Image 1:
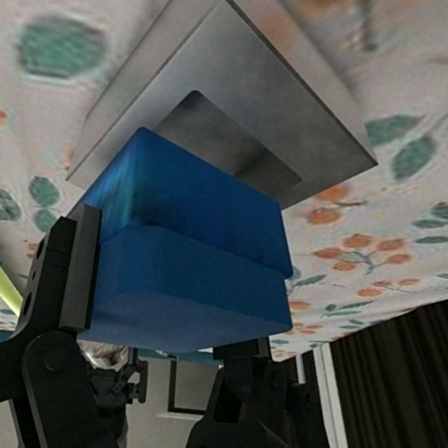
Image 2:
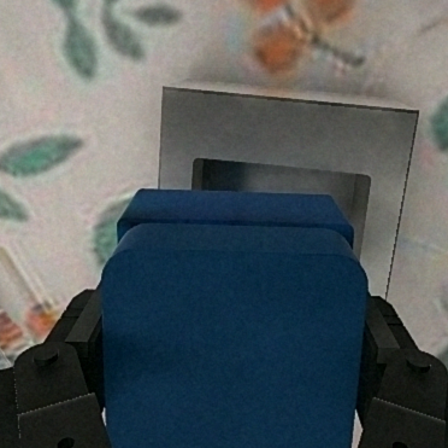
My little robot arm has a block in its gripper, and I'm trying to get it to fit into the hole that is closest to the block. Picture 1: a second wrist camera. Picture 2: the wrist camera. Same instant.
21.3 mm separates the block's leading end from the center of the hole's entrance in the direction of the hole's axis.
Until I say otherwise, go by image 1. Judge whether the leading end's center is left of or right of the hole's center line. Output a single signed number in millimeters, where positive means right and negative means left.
-12.9
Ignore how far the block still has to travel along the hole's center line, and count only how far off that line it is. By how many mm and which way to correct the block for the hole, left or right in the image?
12.9 mm right
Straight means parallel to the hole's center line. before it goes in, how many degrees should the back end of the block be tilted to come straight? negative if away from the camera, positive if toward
+2°
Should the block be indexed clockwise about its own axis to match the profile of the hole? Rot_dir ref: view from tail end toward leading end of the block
Yes
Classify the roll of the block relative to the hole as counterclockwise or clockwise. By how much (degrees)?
Counterclockwise, 3°
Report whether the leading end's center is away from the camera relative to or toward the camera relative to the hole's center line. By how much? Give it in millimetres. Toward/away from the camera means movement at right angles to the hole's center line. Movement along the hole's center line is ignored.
Toward, 5.6 mm
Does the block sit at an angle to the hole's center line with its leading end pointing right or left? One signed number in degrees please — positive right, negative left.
-4
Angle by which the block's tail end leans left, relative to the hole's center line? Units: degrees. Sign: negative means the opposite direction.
-4
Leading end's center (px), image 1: (166,209)
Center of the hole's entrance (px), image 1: (198,181)
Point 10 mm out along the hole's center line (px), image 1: (198,198)
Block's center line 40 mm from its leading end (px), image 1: (165,305)
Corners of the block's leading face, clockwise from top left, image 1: (140,121), (281,200), (180,257), (62,217)
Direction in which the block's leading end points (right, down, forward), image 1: [0.01, -0.87, 0.49]
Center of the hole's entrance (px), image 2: (273,248)
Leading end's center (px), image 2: (232,279)
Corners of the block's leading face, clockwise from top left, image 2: (137,187), (333,193), (319,363), (139,359)
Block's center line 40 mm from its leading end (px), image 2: (231,350)
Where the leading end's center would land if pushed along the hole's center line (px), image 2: (237,253)
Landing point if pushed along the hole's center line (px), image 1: (170,170)
